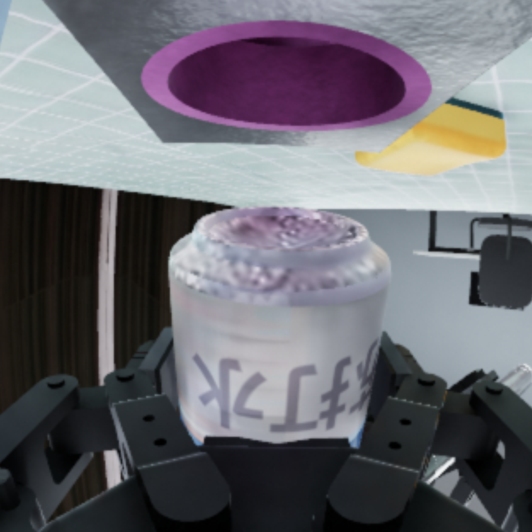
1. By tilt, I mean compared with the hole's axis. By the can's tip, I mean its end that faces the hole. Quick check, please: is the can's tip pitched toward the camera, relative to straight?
Yes
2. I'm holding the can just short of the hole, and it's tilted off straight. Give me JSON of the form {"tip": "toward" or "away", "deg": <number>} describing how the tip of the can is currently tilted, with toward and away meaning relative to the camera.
{"tip": "toward", "deg": 18.5}
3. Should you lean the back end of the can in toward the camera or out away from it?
toward
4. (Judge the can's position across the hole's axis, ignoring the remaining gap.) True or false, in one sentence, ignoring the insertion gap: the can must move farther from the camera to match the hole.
False, it must not move farther from the camera.
